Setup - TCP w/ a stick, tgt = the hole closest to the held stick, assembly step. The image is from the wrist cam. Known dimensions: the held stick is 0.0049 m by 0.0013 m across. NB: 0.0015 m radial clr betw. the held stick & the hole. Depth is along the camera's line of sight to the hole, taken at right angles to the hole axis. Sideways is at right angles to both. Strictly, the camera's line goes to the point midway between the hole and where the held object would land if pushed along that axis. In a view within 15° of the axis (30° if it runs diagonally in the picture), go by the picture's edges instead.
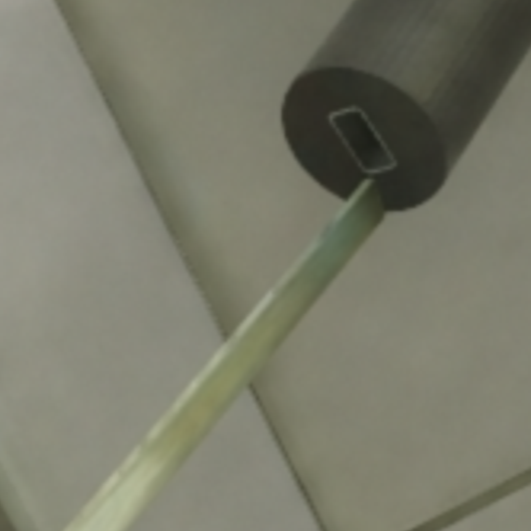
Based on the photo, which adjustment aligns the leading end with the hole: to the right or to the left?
left
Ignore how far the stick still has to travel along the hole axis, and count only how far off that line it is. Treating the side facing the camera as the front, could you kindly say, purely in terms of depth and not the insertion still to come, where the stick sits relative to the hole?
Behind it
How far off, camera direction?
5 mm too far from the camera.
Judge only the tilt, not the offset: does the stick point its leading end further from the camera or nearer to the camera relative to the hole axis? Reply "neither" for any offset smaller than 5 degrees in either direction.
further
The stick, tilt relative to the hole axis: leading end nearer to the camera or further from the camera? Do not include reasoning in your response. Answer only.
further
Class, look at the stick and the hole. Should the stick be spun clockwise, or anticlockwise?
anticlockwise
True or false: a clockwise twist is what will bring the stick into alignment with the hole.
False
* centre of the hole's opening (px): (362, 140)
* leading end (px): (375, 198)
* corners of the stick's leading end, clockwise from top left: (364, 178), (375, 177), (386, 217), (375, 218)
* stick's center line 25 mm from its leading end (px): (286, 304)
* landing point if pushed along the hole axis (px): (380, 190)
